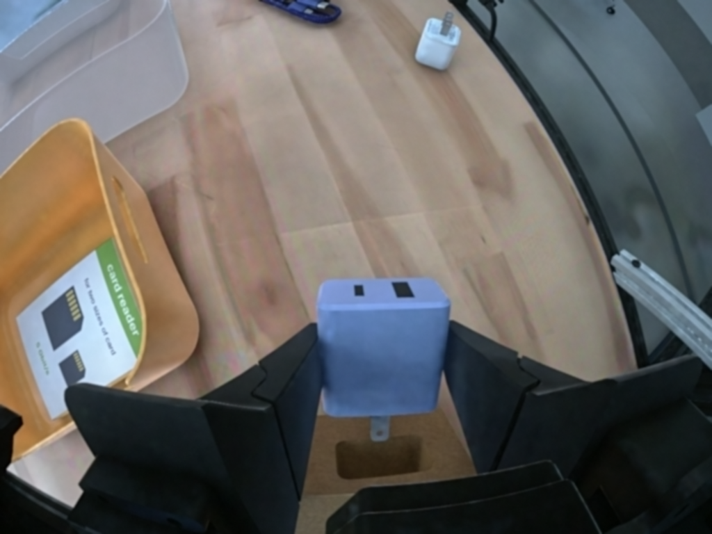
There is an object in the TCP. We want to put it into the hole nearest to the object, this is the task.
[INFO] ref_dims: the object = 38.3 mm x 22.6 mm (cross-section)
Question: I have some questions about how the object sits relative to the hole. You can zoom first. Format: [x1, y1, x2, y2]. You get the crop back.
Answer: [180, 194, 520, 534]
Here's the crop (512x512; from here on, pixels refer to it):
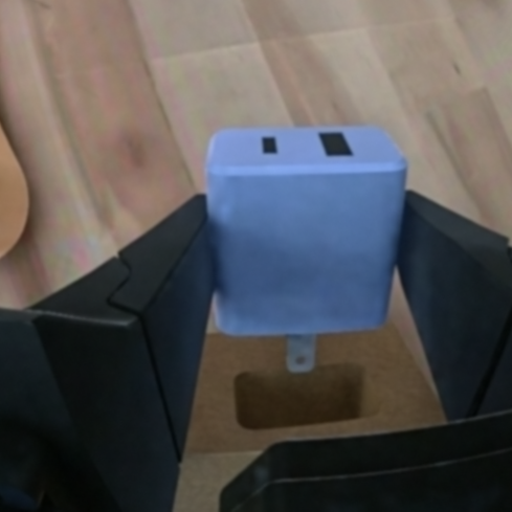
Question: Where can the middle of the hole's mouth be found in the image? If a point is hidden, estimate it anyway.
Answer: (305, 394)
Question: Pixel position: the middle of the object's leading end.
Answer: (297, 351)
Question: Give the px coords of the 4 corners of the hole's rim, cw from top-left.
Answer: (232, 372), (362, 360), (386, 414), (237, 431)
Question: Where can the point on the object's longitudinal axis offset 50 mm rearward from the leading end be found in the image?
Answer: (304, 173)
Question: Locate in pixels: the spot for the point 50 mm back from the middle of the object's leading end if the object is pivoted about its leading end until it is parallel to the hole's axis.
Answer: (304, 165)
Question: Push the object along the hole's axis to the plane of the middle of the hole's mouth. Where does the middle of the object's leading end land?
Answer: (295, 407)
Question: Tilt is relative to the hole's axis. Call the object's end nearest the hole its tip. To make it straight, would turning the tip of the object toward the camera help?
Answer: Yes
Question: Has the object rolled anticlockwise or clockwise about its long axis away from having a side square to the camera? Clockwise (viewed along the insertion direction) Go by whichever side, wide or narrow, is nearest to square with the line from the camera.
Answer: anticlockwise
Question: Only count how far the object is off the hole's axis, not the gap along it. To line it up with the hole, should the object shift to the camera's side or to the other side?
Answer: the other side
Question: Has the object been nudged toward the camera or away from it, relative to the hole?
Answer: Toward it
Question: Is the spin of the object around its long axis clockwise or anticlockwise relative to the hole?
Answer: clockwise
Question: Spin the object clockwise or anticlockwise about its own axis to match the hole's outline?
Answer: anticlockwise
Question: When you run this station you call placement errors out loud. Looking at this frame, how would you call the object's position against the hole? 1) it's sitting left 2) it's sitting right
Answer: 1
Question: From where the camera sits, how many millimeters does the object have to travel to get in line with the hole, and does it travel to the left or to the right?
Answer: 2.7 mm, to the right
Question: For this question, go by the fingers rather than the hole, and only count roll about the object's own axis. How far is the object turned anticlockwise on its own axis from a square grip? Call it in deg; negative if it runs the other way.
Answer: 1
